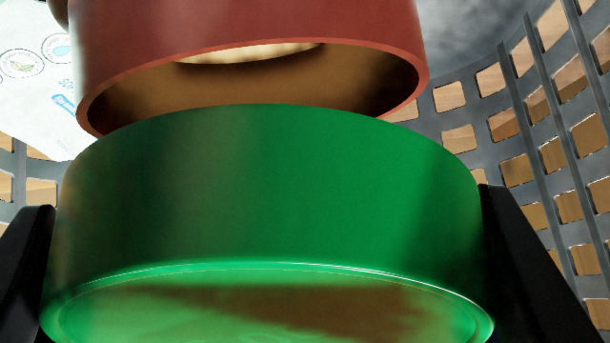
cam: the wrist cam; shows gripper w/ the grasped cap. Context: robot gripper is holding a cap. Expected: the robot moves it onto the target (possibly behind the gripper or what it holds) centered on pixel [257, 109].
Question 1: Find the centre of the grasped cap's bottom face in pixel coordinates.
(273, 218)

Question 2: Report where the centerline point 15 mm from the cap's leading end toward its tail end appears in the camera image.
(270, 306)

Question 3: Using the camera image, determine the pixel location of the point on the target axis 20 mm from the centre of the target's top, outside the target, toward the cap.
(272, 224)

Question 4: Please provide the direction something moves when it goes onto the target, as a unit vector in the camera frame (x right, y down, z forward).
[-0.14, -0.97, 0.19]

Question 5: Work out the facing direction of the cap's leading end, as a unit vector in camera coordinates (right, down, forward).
[0.00, -0.87, 0.49]

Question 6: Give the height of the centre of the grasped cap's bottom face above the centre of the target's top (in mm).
19.1

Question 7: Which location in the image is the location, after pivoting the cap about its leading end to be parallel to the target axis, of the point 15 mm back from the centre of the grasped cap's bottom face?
(284, 309)

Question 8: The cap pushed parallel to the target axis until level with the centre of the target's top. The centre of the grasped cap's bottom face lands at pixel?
(258, 109)

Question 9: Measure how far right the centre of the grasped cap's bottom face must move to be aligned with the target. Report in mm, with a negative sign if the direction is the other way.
-0.2

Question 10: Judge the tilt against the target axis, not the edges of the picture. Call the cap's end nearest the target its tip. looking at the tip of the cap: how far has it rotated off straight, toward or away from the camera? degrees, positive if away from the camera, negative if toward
+18°

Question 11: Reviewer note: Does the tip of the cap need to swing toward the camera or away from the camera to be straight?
The tip needs to swing 18° toward the camera.

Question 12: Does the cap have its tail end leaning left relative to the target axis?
Yes

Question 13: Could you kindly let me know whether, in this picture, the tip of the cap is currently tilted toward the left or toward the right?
The tip is tilted toward the right.
